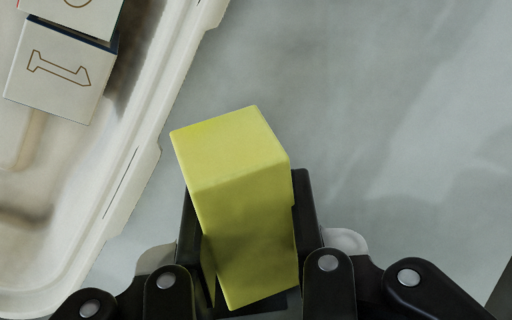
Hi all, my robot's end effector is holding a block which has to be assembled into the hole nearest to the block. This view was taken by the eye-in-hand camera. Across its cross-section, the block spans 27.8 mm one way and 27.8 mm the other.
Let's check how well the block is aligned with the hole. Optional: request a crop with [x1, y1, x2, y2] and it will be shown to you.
[150, 60, 410, 320]
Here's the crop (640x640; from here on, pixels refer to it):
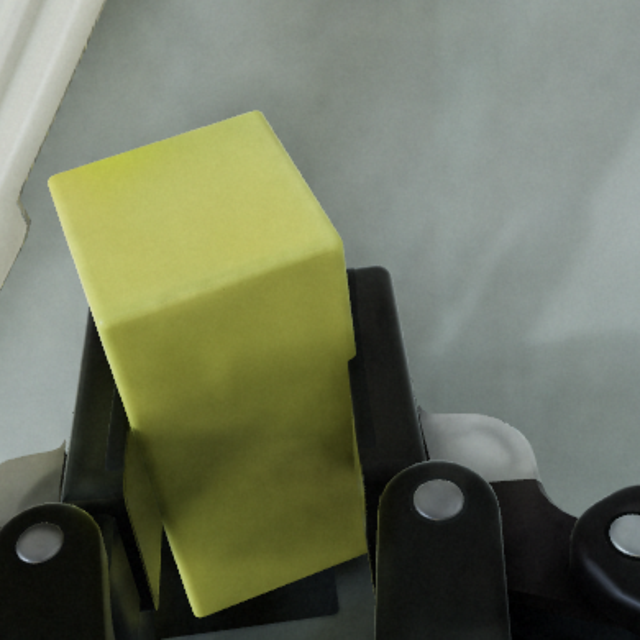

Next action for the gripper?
Twist the block 15° clockwise, as seen from its rear end. Move the block 4.9 mm to the left and 1.6 mm nearer to the camera. Then slide it straight in.

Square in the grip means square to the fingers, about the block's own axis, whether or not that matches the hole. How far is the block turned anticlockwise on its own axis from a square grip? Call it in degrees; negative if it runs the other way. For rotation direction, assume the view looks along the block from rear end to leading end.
+17

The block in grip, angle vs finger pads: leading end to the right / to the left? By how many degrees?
2° right

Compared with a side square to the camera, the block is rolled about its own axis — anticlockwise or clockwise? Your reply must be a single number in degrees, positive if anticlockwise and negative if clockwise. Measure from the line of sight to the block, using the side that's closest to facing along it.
+8

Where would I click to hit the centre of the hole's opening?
(231, 540)

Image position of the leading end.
(257, 509)

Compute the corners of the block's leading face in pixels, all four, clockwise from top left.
(144, 472), (310, 411), (381, 550), (196, 622)

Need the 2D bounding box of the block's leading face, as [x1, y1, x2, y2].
[144, 411, 381, 622]

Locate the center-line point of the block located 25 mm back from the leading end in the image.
(232, 402)

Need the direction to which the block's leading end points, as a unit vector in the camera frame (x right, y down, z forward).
[0.13, 0.73, 0.67]

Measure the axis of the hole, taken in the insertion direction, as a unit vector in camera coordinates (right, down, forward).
[0.13, 0.74, 0.66]

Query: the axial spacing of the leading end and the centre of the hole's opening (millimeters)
3.6

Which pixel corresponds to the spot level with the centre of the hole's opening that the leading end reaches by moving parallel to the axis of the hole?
(261, 523)

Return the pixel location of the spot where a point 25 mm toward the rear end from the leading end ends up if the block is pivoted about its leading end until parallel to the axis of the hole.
(233, 399)
